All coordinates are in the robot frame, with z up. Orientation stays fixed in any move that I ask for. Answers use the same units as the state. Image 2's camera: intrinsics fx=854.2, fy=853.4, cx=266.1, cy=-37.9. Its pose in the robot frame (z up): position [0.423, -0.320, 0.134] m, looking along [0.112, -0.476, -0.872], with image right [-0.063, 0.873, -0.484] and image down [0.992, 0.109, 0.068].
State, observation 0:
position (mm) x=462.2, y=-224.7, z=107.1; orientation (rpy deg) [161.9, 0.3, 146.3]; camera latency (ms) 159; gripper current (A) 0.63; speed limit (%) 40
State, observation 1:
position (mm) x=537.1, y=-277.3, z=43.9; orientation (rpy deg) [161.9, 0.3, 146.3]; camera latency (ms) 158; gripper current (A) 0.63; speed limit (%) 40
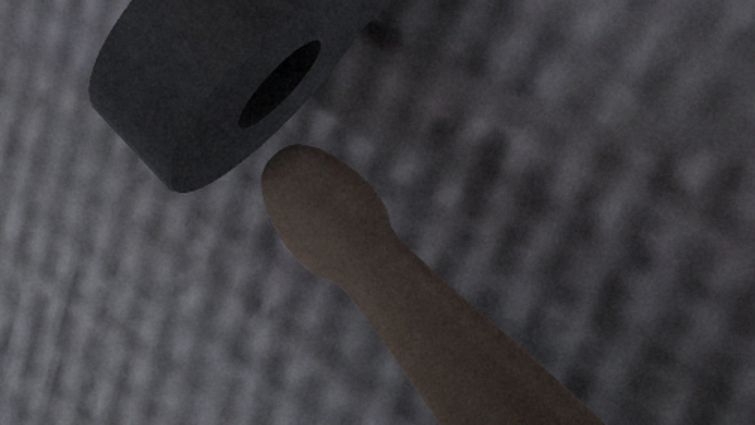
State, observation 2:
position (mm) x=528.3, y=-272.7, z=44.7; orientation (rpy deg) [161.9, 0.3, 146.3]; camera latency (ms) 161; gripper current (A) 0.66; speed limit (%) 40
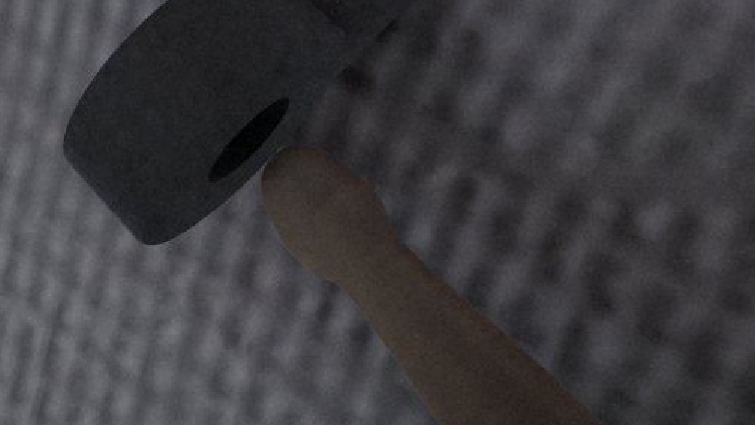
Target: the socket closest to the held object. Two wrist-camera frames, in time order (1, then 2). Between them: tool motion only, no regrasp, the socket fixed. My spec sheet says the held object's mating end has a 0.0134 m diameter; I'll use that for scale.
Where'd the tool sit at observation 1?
x=537.1, y=-277.3, z=43.9
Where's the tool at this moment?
x=528.3, y=-272.7, z=44.7
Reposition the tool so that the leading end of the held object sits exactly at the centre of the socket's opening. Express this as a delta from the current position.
x=-1.5, y=-3.8, z=0.4
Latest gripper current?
0.66 A
